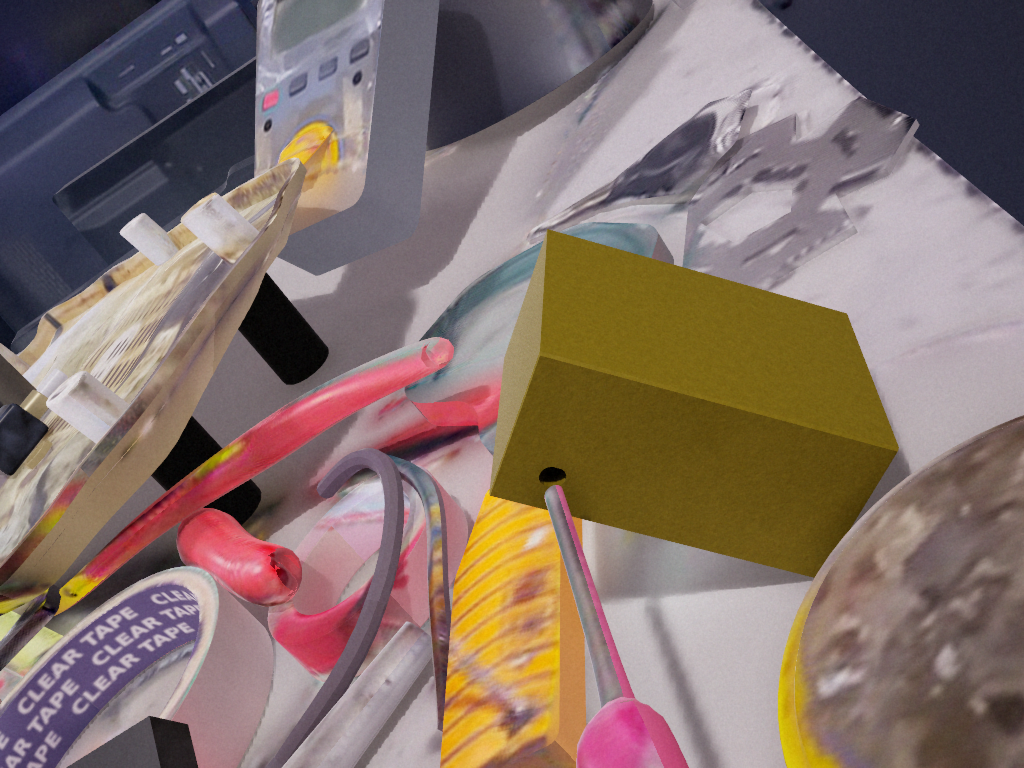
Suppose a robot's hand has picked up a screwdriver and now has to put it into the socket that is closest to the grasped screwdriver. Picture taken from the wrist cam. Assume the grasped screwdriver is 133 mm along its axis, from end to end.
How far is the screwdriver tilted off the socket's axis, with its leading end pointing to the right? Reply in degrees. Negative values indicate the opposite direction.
-13

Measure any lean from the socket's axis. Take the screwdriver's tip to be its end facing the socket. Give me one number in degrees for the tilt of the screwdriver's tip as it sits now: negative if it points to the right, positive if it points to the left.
+13°
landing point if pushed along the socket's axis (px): (553, 475)
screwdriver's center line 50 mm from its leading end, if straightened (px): (545, 708)
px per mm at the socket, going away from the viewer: 4.1

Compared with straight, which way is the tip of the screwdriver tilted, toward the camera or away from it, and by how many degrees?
Away from the camera, 4°

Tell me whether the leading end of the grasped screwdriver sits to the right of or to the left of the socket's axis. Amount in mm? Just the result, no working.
right, 0.2 mm
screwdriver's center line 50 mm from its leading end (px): (623, 689)
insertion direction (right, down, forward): [0.05, -0.56, 0.83]
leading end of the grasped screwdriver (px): (553, 493)
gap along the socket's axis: 5.1 mm
